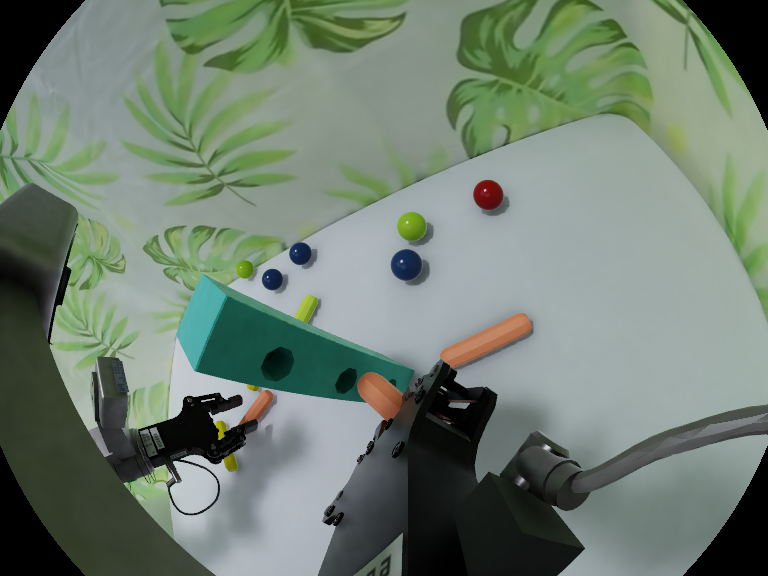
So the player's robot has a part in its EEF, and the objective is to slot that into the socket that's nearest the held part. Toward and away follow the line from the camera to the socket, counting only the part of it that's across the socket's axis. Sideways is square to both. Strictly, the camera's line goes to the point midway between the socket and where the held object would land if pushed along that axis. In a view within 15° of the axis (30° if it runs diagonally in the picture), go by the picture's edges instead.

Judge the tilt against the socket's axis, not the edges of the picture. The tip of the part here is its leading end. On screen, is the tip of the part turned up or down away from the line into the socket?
up
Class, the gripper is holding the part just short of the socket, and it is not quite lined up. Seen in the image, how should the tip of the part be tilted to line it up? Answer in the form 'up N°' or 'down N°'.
down 10°
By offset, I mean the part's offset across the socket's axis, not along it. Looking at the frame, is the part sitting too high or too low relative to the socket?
Too high
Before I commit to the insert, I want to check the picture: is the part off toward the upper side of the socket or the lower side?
It's off toward the upper side in the picture.
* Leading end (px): (364, 379)
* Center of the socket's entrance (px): (346, 381)
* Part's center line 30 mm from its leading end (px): (395, 407)
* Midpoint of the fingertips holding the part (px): (404, 413)
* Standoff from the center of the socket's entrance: 11.1 mm
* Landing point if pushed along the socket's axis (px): (353, 372)
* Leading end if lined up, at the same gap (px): (357, 388)
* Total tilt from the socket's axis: 11°
